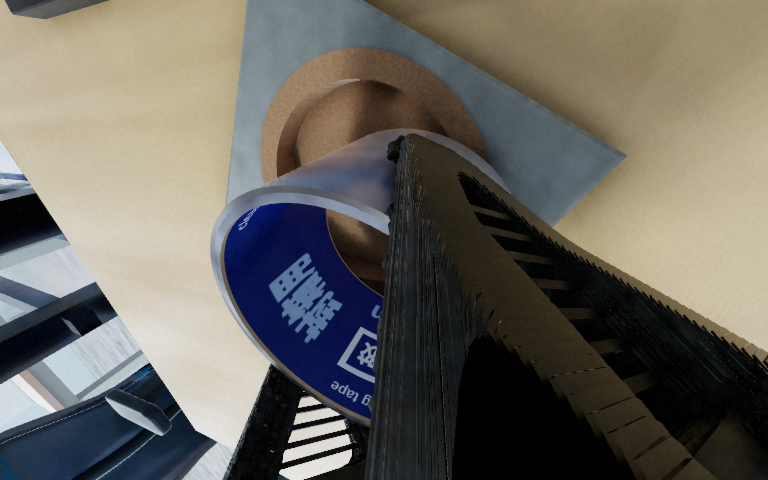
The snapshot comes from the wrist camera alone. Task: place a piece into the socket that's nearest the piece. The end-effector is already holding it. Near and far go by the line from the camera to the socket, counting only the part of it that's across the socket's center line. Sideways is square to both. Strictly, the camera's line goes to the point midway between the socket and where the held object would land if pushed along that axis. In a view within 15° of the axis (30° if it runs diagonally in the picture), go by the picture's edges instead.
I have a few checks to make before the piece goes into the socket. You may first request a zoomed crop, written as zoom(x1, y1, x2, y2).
zoom(150, 0, 620, 470)
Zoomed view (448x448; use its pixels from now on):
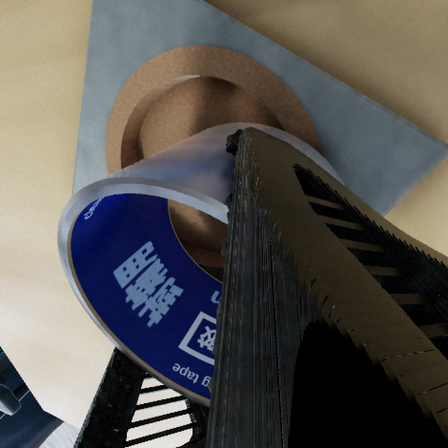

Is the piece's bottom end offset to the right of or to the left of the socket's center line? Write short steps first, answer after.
Leading end at x=245, y=226, socket at x=200, y=187
Gap along the axis ≈ 4.5 mm
Pushed straight in, it lands at x=248, y=222
Its miss has a component of 58.9 px to the right
Scale that way ≈ 2.29 px/mm
Offset = 58.9 / 2.29 = 25.7 mm
So: Right

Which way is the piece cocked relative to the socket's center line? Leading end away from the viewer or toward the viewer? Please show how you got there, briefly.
Leading end at x=245, y=226
50 mm back along its center line: x=184, y=316
If it were straight, that would be at x=189, y=309
The difference has a component of 9.2 px away from the viewer
At about 2.33 px/mm, that's 9.2 / 2.33 = 3.9 mm
Its back end leans asin(3.9 / 50) = 4° that way, so its leading end points toward the viewer
So: Toward
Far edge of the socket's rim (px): x=157, y=239
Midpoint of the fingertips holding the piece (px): x=191, y=235
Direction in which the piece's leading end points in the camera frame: [0.40, -0.50, 0.76]
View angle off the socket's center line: 33°
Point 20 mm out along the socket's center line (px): x=177, y=204
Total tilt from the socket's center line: 5°
